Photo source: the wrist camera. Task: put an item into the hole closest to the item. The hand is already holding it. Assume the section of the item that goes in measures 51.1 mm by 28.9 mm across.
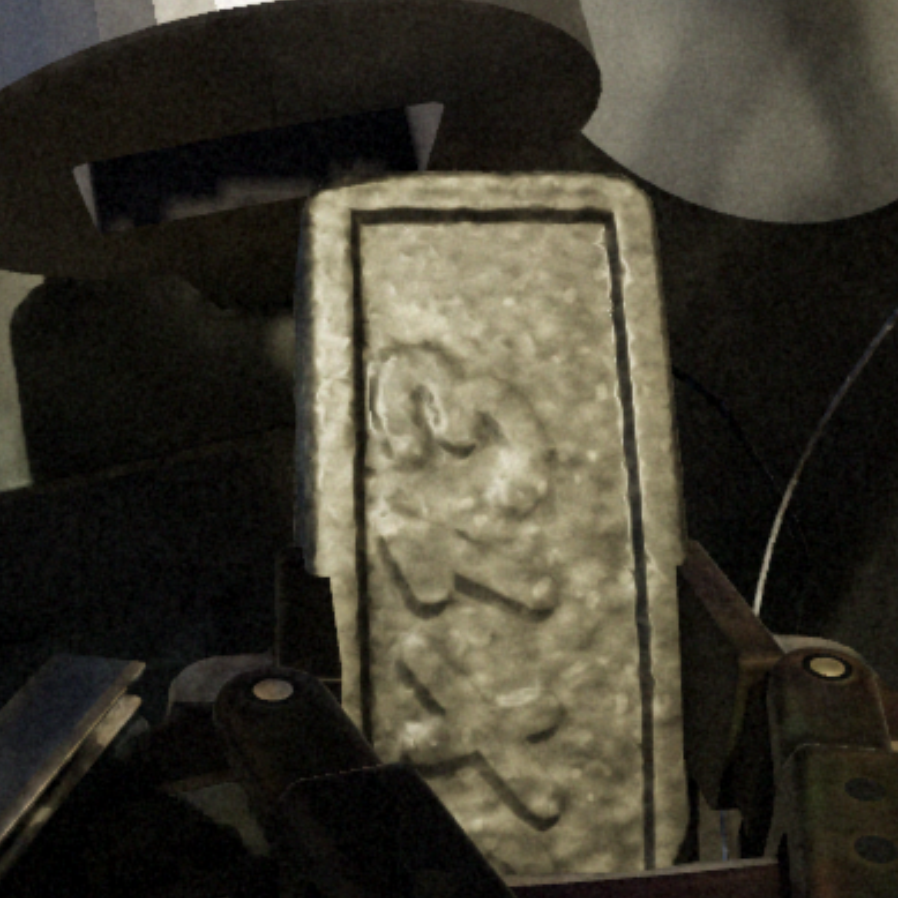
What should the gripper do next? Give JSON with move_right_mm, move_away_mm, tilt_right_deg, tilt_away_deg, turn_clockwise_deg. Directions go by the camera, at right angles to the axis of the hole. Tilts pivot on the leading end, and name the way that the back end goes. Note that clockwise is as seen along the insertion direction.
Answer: {"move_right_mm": -29.6, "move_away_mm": 0.2, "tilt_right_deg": 9, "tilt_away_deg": 6, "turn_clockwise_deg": -1}

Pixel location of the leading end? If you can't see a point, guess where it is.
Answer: x=465, y=202

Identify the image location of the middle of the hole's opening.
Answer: x=259, y=170

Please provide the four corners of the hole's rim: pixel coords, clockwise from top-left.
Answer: x=65, y=166, x=446, y=100, x=423, y=176, x=99, y=234

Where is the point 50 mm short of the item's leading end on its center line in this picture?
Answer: x=484, y=534

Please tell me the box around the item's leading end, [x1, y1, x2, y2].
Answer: [315, 161, 632, 240]

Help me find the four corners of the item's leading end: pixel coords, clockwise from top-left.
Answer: x=322, y=161, x=632, y=166, x=586, y=240, x=315, y=238

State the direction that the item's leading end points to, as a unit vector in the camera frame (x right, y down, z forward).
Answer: [-0.02, -0.98, 0.18]

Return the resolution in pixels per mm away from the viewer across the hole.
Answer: 2.3

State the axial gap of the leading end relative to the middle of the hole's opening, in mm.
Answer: 11.9 mm

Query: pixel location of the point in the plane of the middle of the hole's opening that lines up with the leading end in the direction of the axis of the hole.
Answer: x=449, y=130

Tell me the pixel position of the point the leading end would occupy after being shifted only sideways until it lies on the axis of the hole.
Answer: x=273, y=242

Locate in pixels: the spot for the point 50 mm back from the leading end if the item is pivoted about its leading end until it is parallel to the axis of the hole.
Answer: x=535, y=531

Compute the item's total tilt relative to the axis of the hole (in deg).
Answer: 11 deg
